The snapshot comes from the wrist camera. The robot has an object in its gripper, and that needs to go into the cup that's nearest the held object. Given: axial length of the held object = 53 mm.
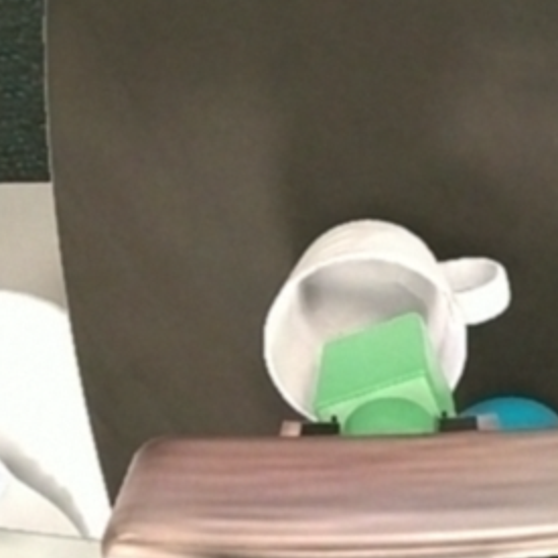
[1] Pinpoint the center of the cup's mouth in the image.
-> (366, 350)

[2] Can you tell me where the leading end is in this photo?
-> (387, 368)

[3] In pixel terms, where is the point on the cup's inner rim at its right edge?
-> (463, 350)

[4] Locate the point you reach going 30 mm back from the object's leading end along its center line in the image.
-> (389, 425)

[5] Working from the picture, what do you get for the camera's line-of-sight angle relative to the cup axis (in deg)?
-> 28 deg

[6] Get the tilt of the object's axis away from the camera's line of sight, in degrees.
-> 31 deg

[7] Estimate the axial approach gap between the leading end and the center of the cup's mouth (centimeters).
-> 0.08 cm

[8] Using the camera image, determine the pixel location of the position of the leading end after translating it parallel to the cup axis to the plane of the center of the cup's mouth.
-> (387, 367)

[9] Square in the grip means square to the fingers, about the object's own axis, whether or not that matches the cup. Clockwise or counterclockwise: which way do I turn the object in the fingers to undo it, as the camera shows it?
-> clockwise

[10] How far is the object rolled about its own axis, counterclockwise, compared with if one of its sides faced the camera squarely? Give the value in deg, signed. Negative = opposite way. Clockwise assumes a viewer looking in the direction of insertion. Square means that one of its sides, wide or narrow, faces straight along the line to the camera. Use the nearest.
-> 19

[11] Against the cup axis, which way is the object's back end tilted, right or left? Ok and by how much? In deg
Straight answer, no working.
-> 0 deg

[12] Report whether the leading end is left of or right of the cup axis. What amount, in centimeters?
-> right, 0.66 cm

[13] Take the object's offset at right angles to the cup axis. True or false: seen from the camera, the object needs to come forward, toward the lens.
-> True

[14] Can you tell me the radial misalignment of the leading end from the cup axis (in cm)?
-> 0.90 cm
